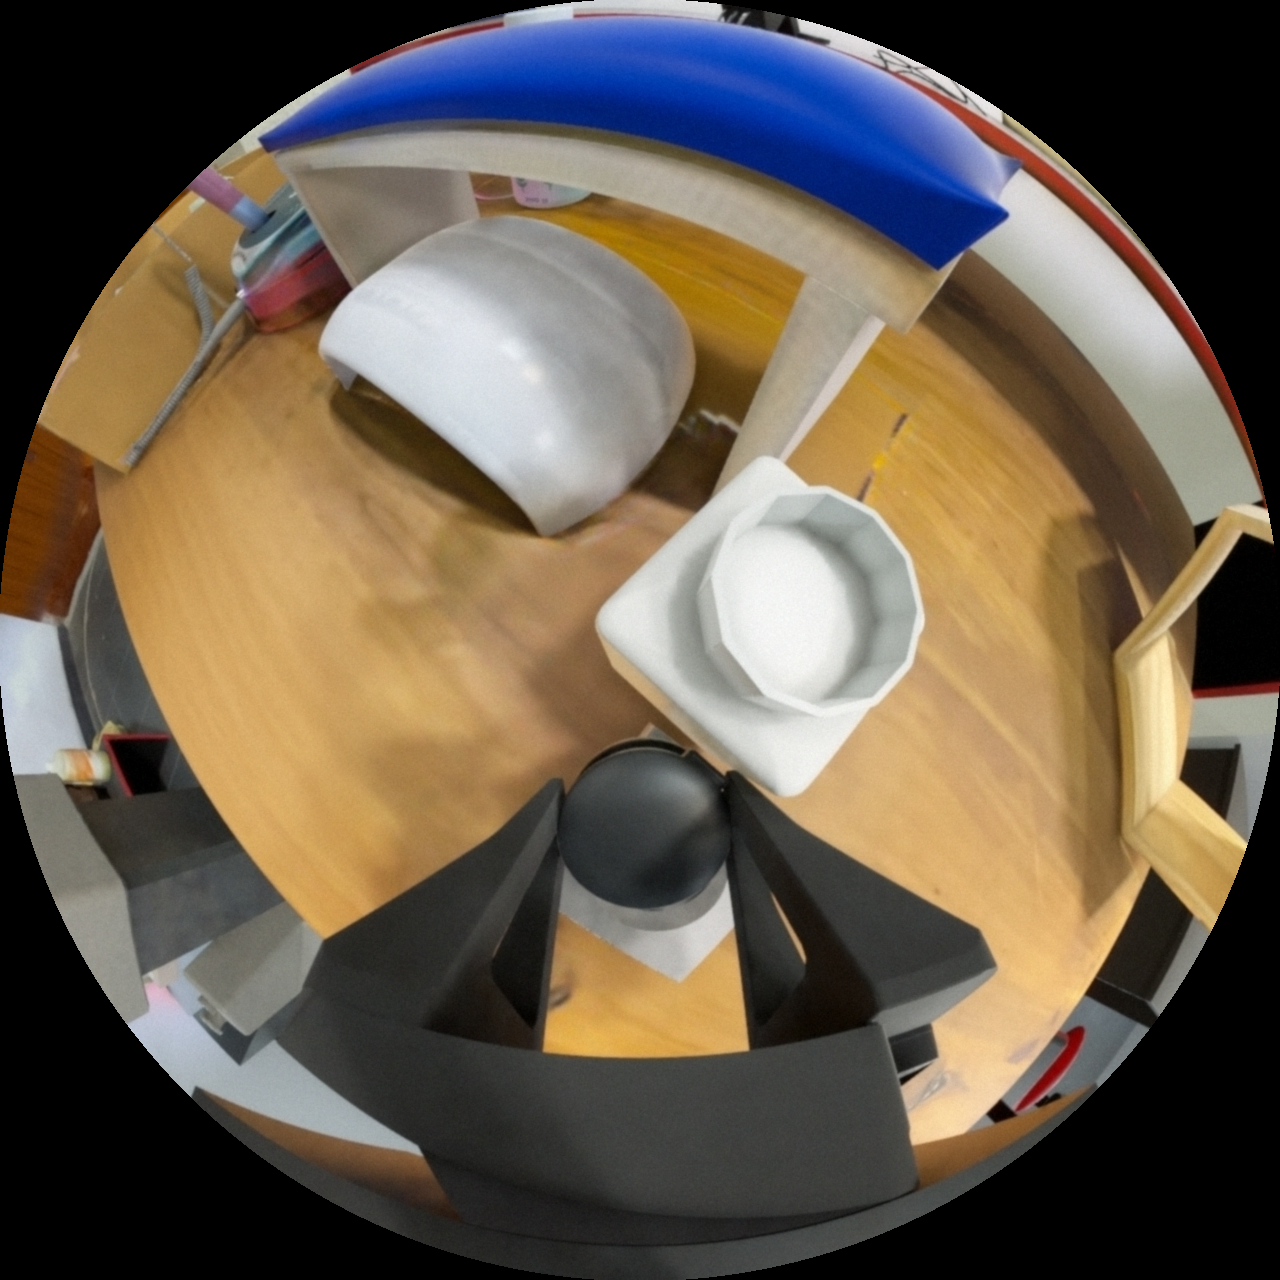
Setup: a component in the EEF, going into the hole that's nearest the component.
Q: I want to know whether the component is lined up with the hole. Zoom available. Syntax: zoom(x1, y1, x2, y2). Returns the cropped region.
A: zoom(420, 460, 930, 970)
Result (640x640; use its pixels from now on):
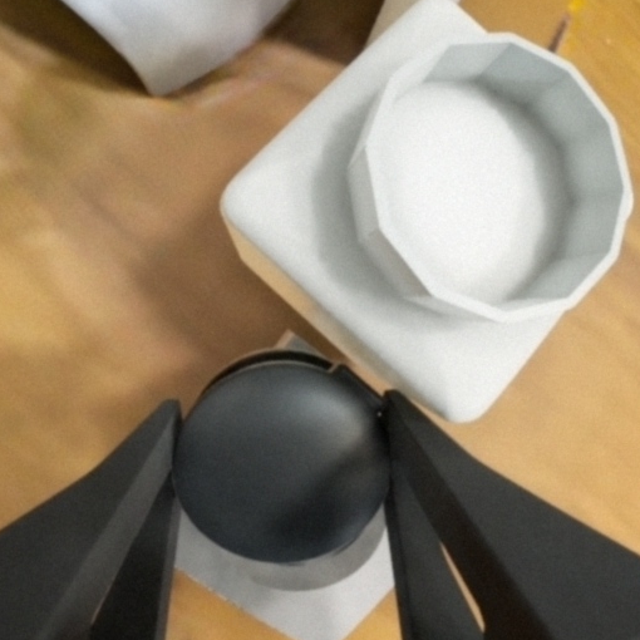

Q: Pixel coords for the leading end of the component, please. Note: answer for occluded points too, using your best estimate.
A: (281, 433)

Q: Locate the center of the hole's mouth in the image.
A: (300, 520)

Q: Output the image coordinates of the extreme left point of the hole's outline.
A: (214, 535)

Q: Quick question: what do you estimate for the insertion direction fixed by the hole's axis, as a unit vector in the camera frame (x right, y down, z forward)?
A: [-0.04, 0.13, 0.99]

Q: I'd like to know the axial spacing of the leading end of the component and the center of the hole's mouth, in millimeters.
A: 3.6 mm

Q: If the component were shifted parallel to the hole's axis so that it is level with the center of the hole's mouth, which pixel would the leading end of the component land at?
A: (280, 430)

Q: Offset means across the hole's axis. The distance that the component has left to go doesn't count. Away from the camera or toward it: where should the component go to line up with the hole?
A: Away from it

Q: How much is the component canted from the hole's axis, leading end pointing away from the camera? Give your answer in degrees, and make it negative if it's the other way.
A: 0
